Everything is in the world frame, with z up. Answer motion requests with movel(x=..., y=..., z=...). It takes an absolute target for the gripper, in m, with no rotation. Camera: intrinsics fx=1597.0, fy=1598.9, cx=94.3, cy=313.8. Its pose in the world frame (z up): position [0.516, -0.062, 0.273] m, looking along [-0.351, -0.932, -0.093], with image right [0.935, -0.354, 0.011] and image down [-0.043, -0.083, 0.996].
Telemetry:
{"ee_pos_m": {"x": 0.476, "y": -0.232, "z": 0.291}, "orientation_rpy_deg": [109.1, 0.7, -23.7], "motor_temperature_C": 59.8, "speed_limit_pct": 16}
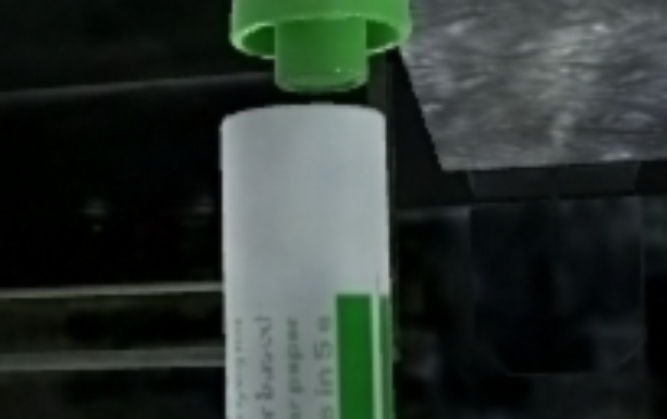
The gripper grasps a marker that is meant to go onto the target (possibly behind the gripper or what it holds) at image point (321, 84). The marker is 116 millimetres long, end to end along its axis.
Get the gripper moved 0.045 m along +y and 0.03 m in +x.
movel(x=0.506, y=-0.187, z=0.291)
